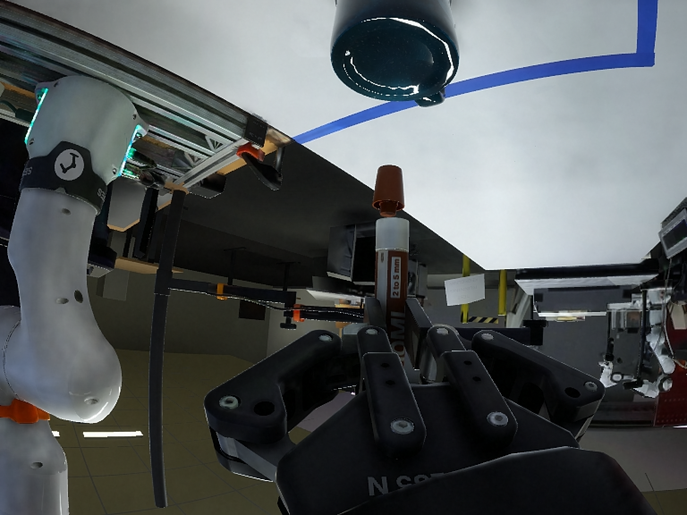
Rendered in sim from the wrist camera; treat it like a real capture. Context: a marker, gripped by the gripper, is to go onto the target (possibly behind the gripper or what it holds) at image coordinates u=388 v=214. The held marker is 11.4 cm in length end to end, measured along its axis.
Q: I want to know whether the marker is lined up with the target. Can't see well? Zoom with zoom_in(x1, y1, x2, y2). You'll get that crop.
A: zoom_in(360, 180, 460, 280)
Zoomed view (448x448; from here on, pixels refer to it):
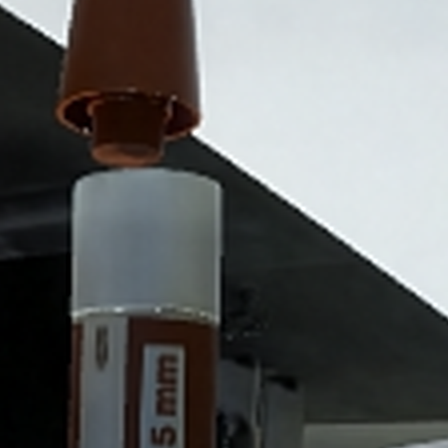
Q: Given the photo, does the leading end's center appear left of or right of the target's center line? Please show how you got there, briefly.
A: Leading end at [147, 186], target at [127, 155]
Gap along the axis ≈ 5.9 mm
Pushed straight on, it lands at [149, 140]
Its miss has a component of 21.3 px right
Scale that way ≈ 8.01 px/mm
Offset = 21.3 / 8.01 = 2.7 mm
Final answer: right
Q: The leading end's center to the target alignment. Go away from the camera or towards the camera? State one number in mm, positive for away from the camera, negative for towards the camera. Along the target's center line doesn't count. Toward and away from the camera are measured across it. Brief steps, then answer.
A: Leading end at [147, 186], target at [127, 155]
Gap along the axis ≈ 5.9 mm
Pushed straight on, it lands at [149, 140]
Its miss has a component of 15.6 px towards the camera
Scale that way ≈ 2.65 px/mm
Offset = 15.6 / 2.65 = 5.9 mm
Final answer: 5.9
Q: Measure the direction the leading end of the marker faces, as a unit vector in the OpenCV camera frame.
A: [0.04, -0.99, 0.13]
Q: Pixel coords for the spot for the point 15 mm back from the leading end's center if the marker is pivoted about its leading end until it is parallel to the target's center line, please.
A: [141, 306]
